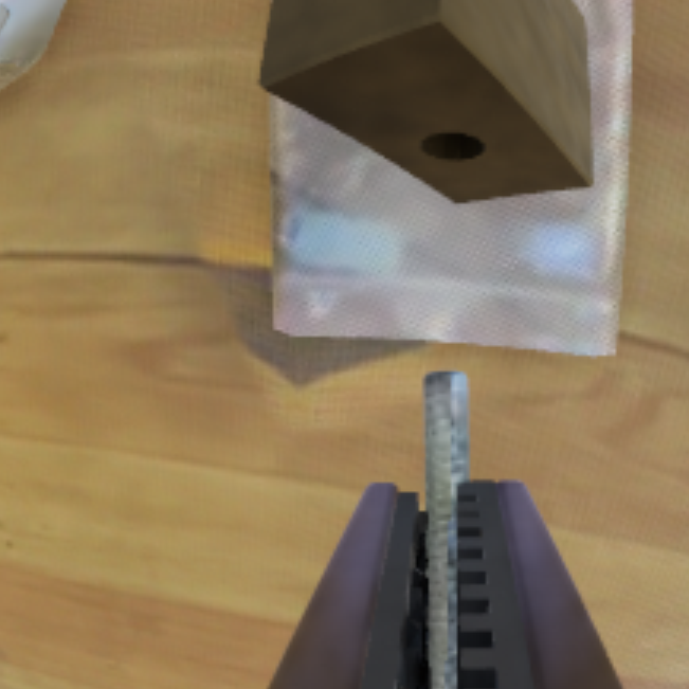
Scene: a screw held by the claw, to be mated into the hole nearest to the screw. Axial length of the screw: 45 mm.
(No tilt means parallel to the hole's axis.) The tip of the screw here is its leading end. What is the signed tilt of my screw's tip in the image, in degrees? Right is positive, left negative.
-3°
